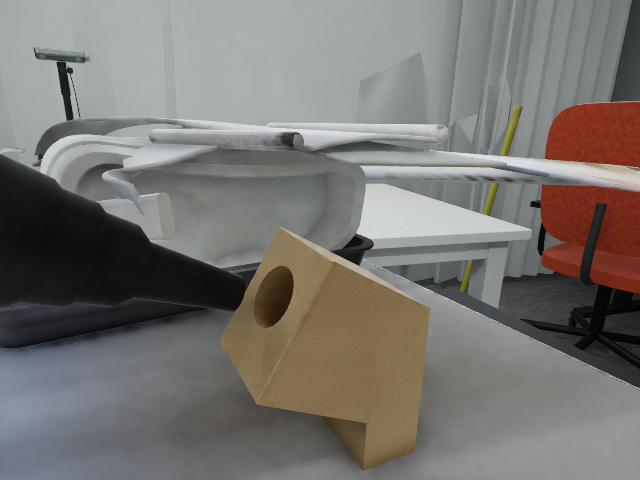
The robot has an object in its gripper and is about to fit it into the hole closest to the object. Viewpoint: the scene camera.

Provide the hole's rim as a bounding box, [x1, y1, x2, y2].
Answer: [253, 265, 293, 327]
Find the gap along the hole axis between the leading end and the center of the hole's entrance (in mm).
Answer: 9.1 mm
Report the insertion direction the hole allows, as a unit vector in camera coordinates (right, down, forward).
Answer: [0.73, 0.37, 0.58]
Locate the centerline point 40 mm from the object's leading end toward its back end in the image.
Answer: (75, 252)
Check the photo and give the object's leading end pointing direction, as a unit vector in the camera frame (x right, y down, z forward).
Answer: [0.76, 0.30, 0.58]
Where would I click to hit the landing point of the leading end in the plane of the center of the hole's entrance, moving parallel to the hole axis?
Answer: (262, 302)
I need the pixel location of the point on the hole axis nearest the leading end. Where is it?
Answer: (246, 286)
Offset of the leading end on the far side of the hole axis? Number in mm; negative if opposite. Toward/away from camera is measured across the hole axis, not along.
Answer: 4.1
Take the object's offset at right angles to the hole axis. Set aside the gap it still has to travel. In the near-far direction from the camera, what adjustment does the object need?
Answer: Move it nearer the camera.
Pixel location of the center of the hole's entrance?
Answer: (272, 296)
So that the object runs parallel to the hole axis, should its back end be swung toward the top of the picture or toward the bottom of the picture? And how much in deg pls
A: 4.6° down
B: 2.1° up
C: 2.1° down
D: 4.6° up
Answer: D
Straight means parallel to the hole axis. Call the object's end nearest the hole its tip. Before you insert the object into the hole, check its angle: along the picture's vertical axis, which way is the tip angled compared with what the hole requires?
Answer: Up
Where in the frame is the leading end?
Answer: (235, 293)
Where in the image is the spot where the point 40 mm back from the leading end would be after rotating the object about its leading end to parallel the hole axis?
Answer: (81, 239)
